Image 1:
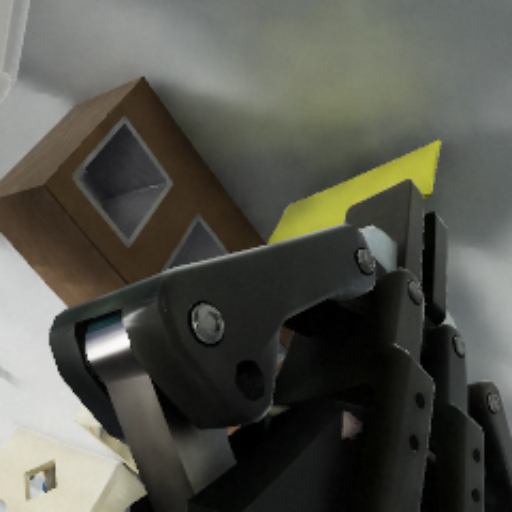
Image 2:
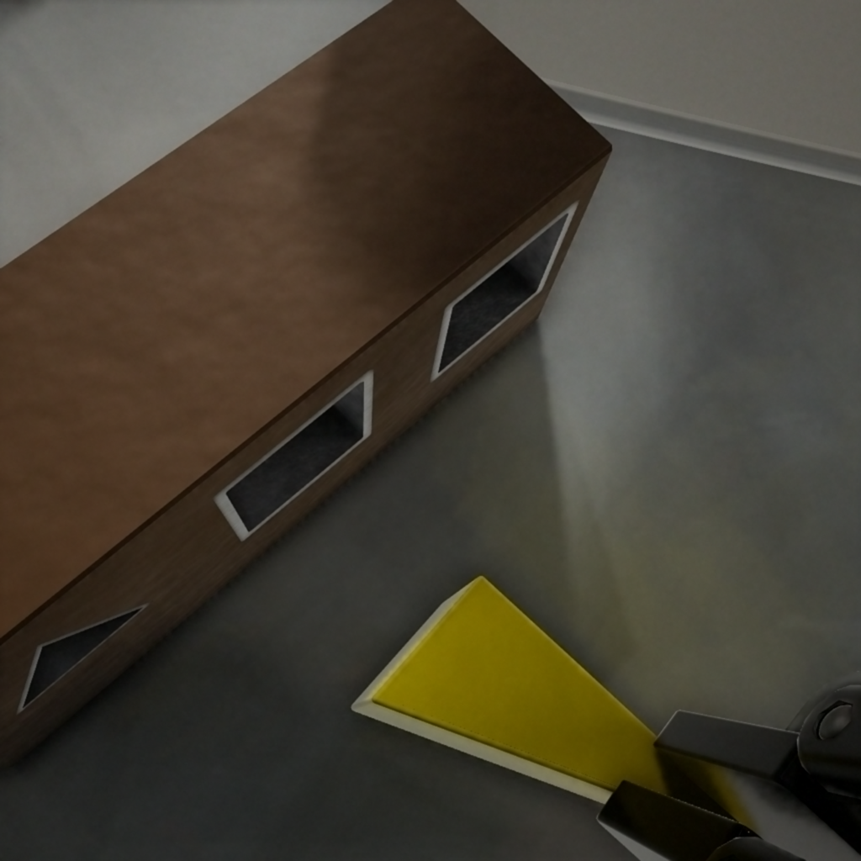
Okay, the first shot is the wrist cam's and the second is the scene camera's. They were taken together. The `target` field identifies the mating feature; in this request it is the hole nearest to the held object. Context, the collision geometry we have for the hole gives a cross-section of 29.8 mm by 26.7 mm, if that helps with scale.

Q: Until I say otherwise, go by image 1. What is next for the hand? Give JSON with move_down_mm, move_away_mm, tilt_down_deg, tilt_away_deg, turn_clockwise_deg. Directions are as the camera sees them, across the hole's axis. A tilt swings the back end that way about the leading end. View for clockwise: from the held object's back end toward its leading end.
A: {"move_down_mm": 0.9, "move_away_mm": -9.6, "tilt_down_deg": 6, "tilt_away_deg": 0, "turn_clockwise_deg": -6}
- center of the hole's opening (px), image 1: [202, 274]
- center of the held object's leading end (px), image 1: [295, 257]
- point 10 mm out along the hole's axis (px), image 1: [223, 271]
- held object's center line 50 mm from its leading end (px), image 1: [428, 209]
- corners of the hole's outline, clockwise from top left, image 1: [198, 220], [238, 269], [207, 329], [161, 279]
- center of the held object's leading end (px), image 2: [411, 644]
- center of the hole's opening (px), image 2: [302, 461]
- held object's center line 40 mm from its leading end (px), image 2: [594, 818]
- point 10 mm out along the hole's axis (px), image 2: [342, 506]
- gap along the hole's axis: 33.4 mm
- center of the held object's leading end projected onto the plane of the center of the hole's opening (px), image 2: [279, 495]
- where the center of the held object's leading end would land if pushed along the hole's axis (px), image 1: [219, 269]
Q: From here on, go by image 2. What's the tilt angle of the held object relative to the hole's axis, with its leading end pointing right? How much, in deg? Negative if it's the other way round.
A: -5
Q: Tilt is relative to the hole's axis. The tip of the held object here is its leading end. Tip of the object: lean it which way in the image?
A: Right
